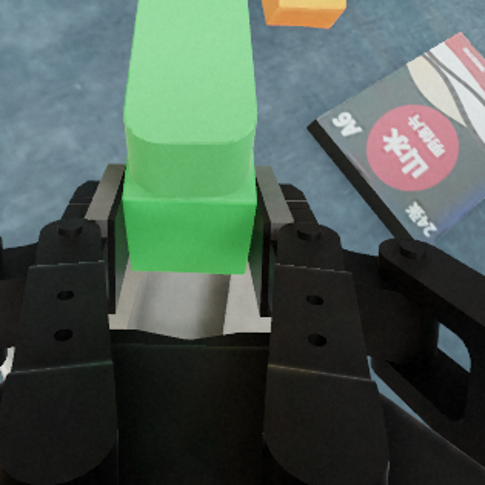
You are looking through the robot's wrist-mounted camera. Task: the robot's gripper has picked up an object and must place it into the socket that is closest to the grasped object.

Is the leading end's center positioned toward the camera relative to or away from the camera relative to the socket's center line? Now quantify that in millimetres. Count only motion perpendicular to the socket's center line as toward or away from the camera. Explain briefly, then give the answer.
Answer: Leading end at (190, 177), socket at (187, 266)
Gap along the axis ≈ 72.0 mm
Pushed straight in, it lands at (188, 296)
Its miss has a component of 30.3 px toward the camera
Scale that way ≈ 2.33 px/mm
Offset = 30.3 / 2.33 = 13.0 mm
Final answer: Toward, 13.0 mm
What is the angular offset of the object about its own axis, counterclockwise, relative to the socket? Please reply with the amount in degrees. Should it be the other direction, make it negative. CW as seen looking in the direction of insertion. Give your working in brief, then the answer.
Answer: Across its leading end, its midline runs from (140, 175) to (241, 178)
Matched to the socket, that would run from (141, 169) to (240, 185)
So it's rolled about 9° counterclockwise
Final answer: 9
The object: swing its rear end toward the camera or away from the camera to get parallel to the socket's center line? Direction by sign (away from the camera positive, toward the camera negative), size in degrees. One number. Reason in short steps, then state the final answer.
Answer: Leading end at (190, 177)
50 mm back along its center line: (193, 61)
If it were straight, that would be at (192, 50)
The difference has a component of 10.6 px toward the camera
At about 2.46 px/mm, that's 10.6 / 2.46 = 4.3 mm
Its rear end leans asin(4.3 / 50) = 5° that way, so its leading end points away from the camera
Final answer: 5
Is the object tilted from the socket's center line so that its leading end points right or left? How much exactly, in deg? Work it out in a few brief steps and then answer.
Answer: Leading end at (190, 177)
50 mm back along its center line: (193, 61)
If it were straight, that would be at (192, 50)
The difference has a component of 0.8 px right
At about 3.95 px/mm, that's 0.8 / 3.95 = 0.2 mm
Its rear end leans asin(0.2 / 50) = 0° that way
Final answer: 0 degrees
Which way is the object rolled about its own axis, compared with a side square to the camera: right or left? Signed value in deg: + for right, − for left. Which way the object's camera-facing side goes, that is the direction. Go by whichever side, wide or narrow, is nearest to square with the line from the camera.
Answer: 0
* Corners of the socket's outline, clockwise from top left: (162, 193), (240, 206), (220, 359), (123, 339)
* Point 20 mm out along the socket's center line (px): (188, 237)
